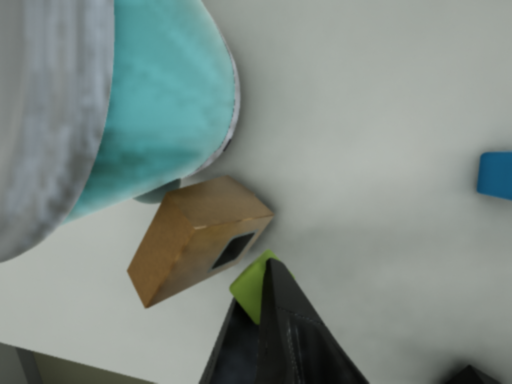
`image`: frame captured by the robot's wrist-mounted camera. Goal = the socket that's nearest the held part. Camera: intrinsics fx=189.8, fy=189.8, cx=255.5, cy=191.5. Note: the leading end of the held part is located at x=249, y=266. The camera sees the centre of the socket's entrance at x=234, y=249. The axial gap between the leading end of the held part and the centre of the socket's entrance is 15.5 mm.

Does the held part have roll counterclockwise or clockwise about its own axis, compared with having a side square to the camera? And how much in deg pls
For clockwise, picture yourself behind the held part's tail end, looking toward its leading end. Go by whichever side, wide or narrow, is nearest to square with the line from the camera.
counterclockwise, 31.0°
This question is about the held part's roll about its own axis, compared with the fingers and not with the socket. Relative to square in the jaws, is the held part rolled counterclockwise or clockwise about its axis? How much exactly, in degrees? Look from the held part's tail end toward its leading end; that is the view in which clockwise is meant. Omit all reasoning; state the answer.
clockwise, 13.6°
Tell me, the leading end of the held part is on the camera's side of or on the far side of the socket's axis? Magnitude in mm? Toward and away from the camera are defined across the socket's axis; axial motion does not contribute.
Can't tell exactly from this view: somewhere between 6.0 mm to the camera's side and 4.0 mm to the far side. A closer look or another angle would help.
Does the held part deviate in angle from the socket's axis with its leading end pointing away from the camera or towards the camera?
towards
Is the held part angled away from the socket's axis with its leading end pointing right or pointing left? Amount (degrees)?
left, 0.1°
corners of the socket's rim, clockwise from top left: x=232, y=238, x=256, y=231, x=236, y=258, x=210, y=270
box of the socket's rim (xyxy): [210, 231, 256, 270]
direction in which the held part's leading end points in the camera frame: [-0.67, -0.71, 0.20]
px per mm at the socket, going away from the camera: 0.4
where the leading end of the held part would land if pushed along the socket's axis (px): x=233, y=247
